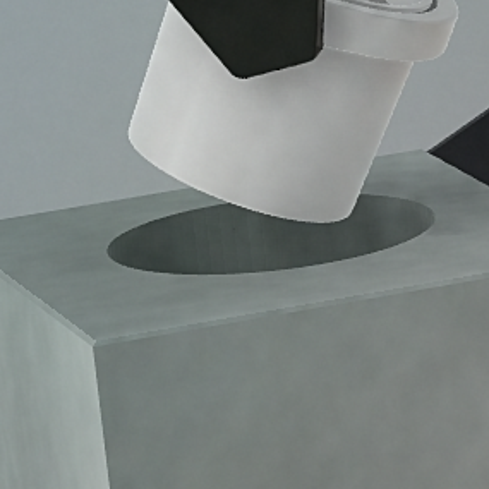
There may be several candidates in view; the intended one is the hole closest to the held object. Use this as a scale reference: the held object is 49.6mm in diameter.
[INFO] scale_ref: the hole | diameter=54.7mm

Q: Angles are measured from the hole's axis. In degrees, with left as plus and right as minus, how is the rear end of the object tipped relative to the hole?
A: -25°

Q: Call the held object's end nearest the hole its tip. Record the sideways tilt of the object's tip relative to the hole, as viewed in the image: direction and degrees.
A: Left, 25°

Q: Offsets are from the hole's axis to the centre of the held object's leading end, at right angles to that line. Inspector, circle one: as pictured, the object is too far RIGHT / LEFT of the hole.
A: Left

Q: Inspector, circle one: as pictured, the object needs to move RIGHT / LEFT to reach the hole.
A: Right

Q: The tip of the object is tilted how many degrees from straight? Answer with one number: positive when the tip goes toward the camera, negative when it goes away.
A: -5°

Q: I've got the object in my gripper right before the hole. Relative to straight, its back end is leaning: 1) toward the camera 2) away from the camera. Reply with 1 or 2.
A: 1

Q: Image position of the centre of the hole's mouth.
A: [271, 233]

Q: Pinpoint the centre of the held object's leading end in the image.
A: [239, 172]

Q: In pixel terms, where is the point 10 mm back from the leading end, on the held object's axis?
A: [259, 117]

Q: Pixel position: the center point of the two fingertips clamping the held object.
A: [303, 30]

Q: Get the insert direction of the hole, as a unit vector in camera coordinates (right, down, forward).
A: [0.09, 0.96, 0.27]

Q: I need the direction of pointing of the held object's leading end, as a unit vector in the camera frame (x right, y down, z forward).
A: [-0.35, 0.89, 0.30]

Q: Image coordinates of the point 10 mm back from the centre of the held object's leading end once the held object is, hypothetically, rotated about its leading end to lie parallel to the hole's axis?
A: [233, 113]

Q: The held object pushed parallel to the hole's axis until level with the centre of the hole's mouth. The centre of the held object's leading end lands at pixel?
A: [246, 235]
